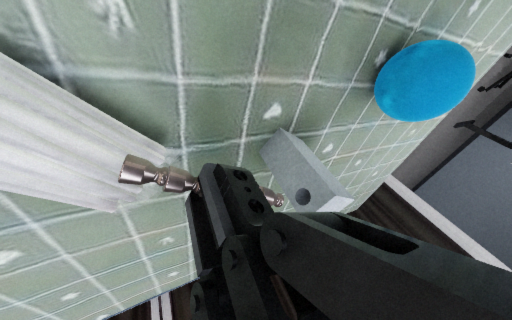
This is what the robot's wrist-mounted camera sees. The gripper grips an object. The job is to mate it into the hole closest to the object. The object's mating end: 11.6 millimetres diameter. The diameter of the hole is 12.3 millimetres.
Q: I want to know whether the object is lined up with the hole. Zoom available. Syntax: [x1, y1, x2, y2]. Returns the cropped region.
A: [230, 140, 330, 240]
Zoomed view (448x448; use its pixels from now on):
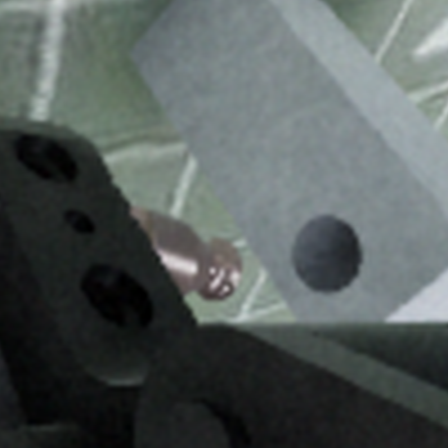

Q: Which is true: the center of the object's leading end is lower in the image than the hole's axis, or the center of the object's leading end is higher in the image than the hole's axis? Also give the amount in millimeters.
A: Lower, 4 mm

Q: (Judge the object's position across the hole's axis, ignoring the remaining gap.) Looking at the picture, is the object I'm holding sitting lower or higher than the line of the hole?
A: lower
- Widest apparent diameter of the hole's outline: 79 px
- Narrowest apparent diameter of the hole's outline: 69 px
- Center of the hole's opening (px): (325, 254)
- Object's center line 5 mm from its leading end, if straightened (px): (200, 268)

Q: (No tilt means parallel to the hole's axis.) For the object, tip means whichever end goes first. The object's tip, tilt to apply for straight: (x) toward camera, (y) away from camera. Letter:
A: y

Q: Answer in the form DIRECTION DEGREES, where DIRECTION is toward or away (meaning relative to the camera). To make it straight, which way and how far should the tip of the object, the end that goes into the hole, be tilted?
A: away 15
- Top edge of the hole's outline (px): (329, 215)
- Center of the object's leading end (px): (223, 270)
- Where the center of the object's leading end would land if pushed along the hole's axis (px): (330, 282)
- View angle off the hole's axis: 29°
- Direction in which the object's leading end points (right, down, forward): [0.83, 0.26, 0.49]
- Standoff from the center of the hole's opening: 29 mm
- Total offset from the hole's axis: 4 mm
